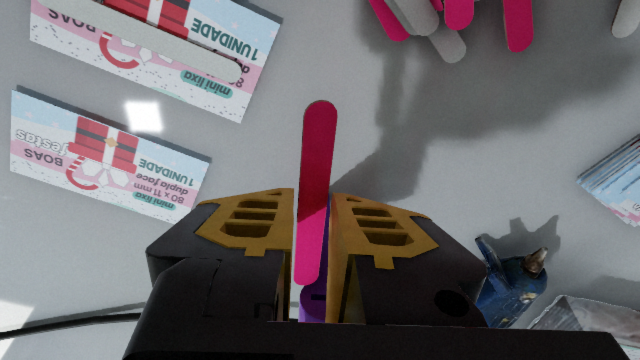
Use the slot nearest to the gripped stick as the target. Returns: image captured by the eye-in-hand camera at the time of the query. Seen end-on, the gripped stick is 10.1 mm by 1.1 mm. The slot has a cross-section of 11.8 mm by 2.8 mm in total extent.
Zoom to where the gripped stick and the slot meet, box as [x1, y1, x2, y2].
[250, 210, 360, 320]
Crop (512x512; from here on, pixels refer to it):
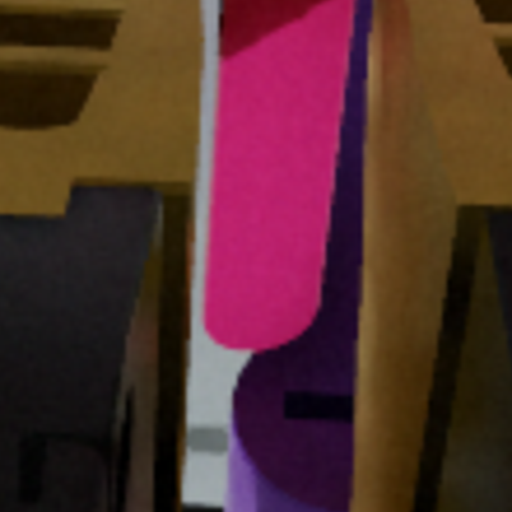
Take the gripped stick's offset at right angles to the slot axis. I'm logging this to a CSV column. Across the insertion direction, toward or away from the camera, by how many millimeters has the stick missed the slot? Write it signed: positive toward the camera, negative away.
-3.3
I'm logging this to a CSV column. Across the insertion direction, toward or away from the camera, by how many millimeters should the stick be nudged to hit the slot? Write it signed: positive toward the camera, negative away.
3.3
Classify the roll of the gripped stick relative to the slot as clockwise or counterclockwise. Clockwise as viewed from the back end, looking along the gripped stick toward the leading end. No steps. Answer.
Counterclockwise
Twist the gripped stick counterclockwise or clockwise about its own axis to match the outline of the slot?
Clockwise
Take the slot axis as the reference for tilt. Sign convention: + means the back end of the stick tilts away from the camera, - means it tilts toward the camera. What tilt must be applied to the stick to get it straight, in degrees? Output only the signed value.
-1.8
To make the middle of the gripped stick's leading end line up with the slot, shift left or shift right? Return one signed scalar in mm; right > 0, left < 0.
8.9
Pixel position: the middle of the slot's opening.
[352, 408]
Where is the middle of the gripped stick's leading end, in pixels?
[256, 346]
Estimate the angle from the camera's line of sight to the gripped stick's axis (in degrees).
39.2
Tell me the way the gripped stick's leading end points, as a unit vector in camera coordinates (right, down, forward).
[-0.08, 0.80, 0.59]
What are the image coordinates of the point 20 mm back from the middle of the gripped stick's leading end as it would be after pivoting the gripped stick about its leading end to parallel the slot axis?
[268, 190]
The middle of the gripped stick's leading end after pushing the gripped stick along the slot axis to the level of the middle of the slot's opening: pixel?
[254, 365]
